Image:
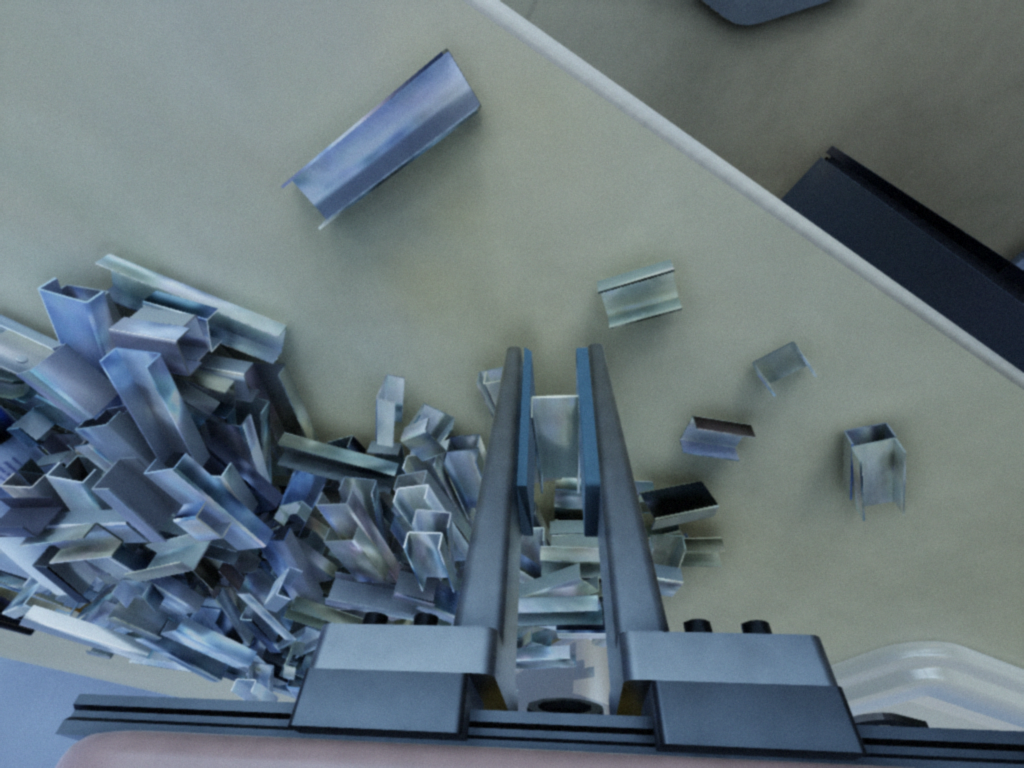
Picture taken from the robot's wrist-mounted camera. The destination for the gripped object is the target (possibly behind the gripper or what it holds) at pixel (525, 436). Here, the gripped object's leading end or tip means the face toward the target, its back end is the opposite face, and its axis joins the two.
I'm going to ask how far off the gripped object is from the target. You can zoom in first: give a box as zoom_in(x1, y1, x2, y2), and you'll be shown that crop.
zoom_in(410, 240, 720, 550)
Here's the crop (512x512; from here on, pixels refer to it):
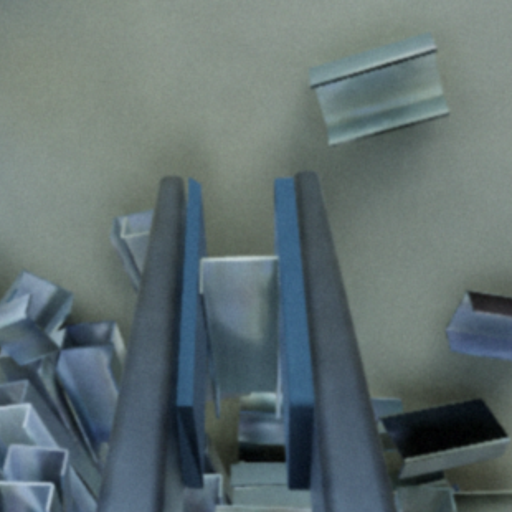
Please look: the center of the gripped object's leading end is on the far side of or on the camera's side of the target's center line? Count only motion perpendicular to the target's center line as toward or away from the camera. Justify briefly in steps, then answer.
Leading end at (244, 333), target at (190, 323)
Gap along the axis ≈ 11.0 mm
Pushed straight on, it lands at (244, 289)
Its miss has a component of 37.3 px towards the camera
Scale that way ≈ 3.62 px/mm
Offset = 37.3 / 3.62 = 10.3 mm
So: Camera's side
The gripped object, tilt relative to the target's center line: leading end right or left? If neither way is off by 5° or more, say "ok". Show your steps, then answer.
Leading end at (244, 333)
10 mm back along its center line: (245, 385)
If it were straight, that would be at (243, 377)
The difference has a component of 2.7 px right
At about 5.93 px/mm, that's 2.7 / 5.93 = 0.5 mm
Its back end leans asin(0.5 / 10) = 3° that way, so its leading end points left
So: ok
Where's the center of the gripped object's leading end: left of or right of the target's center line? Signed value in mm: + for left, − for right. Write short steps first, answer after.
Leading end at (244, 333), target at (190, 323)
Gap along the axis ≈ 11.0 mm
Pushed straight on, it lands at (244, 289)
Its miss has a component of 52.2 px right
Scale that way ≈ 5.19 px/mm
Offset = 52.2 / 5.19 = 10.1 mm
So: -10.1
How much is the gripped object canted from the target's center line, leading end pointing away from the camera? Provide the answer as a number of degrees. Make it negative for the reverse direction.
-15
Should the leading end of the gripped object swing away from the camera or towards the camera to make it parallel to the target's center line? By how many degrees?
Away, 15°
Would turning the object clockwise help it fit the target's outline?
No.
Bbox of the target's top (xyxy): [118, 225, 251, 403]
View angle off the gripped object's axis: 63°
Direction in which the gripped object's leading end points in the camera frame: [0.03, -0.83, 0.56]
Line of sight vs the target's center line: 47°
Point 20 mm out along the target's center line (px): (183, 406)
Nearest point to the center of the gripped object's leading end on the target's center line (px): (187, 367)
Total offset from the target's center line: 14.4 mm
